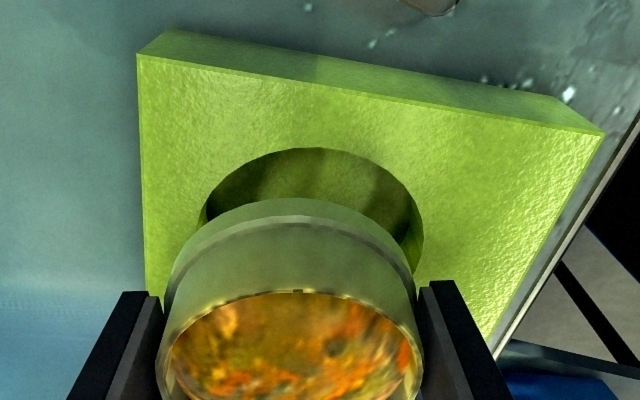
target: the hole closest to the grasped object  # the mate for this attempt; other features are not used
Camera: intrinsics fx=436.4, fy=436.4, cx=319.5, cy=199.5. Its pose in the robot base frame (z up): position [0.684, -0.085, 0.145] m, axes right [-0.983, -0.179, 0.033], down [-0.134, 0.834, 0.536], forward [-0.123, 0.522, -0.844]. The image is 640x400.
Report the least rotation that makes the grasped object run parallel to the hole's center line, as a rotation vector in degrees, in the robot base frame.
[0, 1, 0]
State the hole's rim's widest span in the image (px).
228 px
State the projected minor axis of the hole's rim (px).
179 px
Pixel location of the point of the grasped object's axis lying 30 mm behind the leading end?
(292, 381)
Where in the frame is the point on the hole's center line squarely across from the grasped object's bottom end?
(311, 278)
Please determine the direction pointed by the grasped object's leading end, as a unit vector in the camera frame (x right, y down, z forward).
[-0.05, -0.53, 0.84]
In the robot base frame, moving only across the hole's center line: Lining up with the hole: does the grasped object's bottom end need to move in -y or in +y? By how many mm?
-y, 7.9 mm
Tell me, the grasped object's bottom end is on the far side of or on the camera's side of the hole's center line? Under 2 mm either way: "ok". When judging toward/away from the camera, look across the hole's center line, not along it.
far side
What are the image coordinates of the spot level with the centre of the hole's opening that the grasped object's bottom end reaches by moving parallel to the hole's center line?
(293, 266)
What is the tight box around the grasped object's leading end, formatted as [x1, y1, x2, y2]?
[171, 195, 410, 370]
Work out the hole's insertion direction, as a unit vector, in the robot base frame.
[0.00, 0.00, -1.00]
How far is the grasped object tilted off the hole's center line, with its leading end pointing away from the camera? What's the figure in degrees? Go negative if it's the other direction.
0.1
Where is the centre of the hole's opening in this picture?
(310, 250)
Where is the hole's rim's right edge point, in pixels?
(422, 249)
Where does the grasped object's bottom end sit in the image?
(292, 296)
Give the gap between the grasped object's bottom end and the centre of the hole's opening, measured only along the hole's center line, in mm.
13.8 mm
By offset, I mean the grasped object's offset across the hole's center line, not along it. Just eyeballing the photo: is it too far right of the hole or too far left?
It's too far left.
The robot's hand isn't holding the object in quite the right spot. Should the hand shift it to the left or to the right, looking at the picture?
It should shift it to the right.
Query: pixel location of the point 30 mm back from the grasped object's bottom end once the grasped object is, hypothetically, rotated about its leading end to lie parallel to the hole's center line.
(290, 381)
